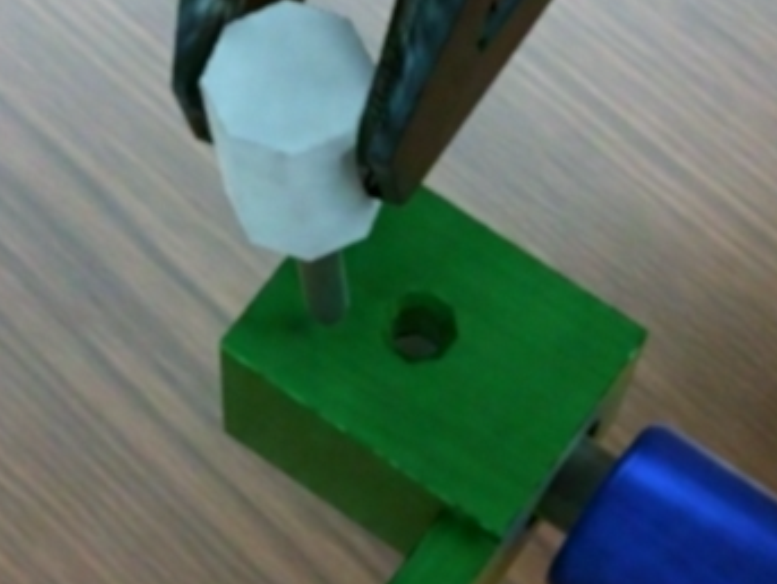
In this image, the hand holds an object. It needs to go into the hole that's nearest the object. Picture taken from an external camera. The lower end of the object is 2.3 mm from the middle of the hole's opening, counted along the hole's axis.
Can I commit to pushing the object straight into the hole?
No. Swing the object's rear end 5° right, pivoting on its leading end. Move the object 9.3 mm right and 1.1 mm away from the camera. Then push it straight in.
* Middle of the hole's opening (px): [418, 326]
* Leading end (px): [329, 319]
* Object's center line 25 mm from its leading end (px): [312, 219]
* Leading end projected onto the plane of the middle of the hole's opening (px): [329, 327]
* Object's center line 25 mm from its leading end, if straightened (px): [335, 222]
